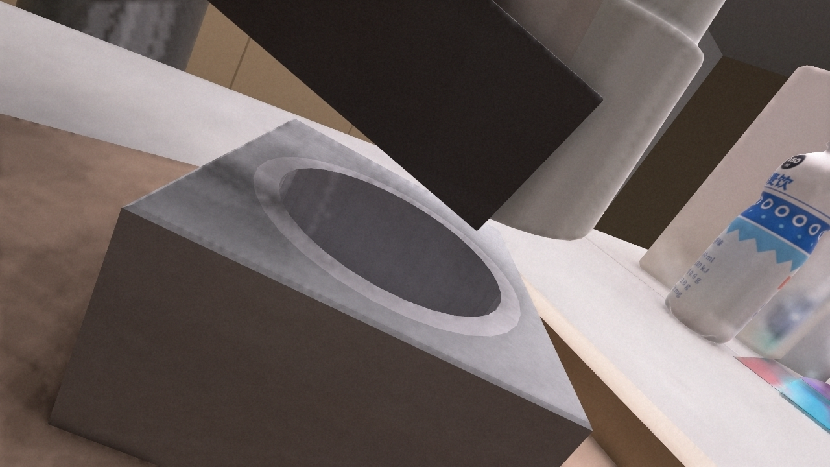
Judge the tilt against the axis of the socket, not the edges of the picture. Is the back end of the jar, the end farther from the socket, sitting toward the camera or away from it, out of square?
Toward the camera
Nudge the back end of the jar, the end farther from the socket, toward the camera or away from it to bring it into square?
Away from it
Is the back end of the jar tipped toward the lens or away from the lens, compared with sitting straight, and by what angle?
Toward the lens, 6°
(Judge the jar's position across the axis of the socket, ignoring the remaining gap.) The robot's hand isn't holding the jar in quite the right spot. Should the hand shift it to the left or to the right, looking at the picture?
It should shift it to the left.
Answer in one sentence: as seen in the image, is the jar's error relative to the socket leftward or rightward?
Its error is rightward.
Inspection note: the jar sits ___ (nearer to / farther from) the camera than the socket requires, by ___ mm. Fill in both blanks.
Farther from, 9.5 mm
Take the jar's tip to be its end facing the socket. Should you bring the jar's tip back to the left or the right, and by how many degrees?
The left, 5°
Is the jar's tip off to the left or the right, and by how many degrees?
The right, 5°
